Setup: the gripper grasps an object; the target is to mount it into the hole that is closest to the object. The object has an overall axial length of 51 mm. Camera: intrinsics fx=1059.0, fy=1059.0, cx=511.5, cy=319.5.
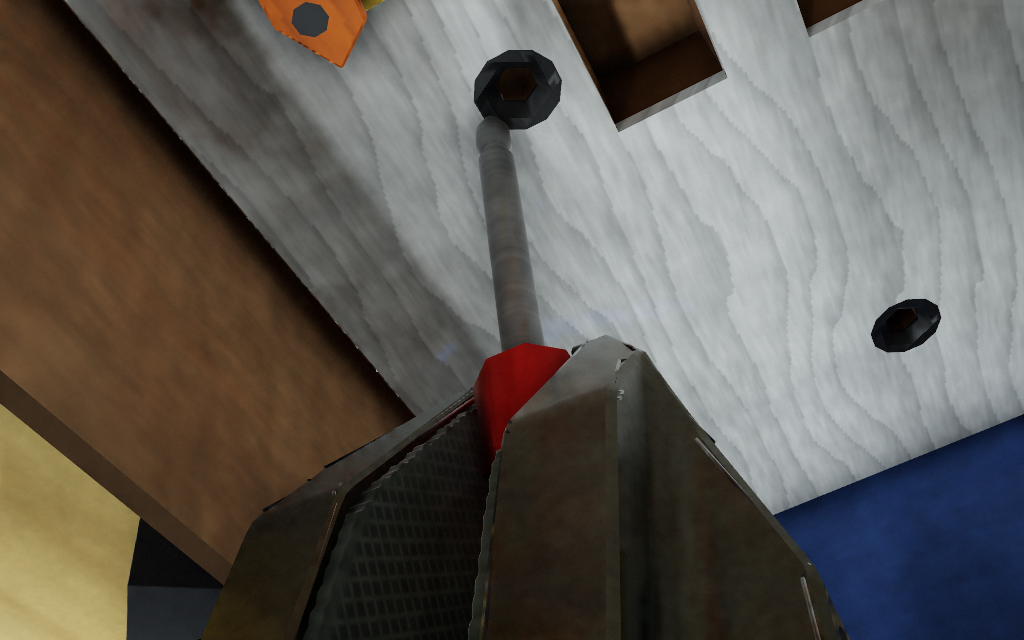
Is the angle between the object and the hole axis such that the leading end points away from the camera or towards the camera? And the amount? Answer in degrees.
towards, 4°
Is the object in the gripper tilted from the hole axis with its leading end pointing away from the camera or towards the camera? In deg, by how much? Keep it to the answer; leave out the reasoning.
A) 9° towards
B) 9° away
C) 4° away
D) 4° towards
D
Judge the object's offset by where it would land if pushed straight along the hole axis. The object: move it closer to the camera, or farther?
Closer
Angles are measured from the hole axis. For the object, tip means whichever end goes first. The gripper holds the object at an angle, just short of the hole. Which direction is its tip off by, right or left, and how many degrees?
Right, 2 degrees
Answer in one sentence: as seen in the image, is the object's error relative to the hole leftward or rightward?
Its error is leftward.
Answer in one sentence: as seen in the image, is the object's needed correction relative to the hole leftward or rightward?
Its needed correction is rightward.
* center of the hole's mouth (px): [517, 90]
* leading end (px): [490, 120]
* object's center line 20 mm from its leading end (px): [506, 231]
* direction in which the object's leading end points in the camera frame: [-0.10, -0.70, 0.71]
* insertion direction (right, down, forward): [-0.12, -0.64, 0.76]
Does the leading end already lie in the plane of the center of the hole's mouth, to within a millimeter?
yes
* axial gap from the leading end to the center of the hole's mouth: 0.1 cm
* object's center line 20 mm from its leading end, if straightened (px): [511, 218]
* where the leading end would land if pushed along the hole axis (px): [489, 117]
